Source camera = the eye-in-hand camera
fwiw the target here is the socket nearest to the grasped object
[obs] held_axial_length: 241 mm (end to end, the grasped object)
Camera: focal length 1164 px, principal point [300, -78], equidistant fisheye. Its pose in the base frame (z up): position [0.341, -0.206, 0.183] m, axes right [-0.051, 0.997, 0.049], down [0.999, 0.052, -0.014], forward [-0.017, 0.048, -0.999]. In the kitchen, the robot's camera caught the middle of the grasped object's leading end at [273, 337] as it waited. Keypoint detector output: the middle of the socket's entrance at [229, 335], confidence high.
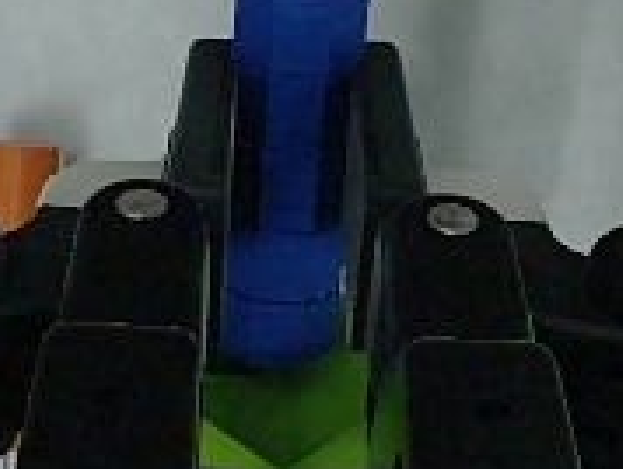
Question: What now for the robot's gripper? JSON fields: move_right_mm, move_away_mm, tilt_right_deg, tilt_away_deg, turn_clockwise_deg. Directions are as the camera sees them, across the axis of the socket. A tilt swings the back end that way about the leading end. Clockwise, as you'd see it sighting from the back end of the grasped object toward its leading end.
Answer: {"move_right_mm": -5.9, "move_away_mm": 1.8, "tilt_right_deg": -1, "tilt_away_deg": -4, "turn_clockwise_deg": 0}
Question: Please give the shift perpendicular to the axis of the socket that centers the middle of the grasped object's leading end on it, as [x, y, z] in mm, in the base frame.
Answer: [-0.5, -5.8, -1.9]
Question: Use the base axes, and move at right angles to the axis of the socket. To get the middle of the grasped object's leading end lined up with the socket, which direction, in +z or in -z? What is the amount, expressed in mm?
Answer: 1.9 mm -z
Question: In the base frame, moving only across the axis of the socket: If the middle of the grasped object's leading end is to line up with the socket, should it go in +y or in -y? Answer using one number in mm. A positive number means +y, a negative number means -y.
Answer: -5.8
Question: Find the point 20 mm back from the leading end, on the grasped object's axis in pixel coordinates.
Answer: [284, 204]
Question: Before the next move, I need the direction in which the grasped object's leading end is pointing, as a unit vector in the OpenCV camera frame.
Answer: [-0.08, 0.98, 0.17]
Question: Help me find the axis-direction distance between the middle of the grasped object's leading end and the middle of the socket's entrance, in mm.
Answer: 1.3
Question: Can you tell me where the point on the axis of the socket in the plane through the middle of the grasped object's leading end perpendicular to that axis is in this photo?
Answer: [230, 327]
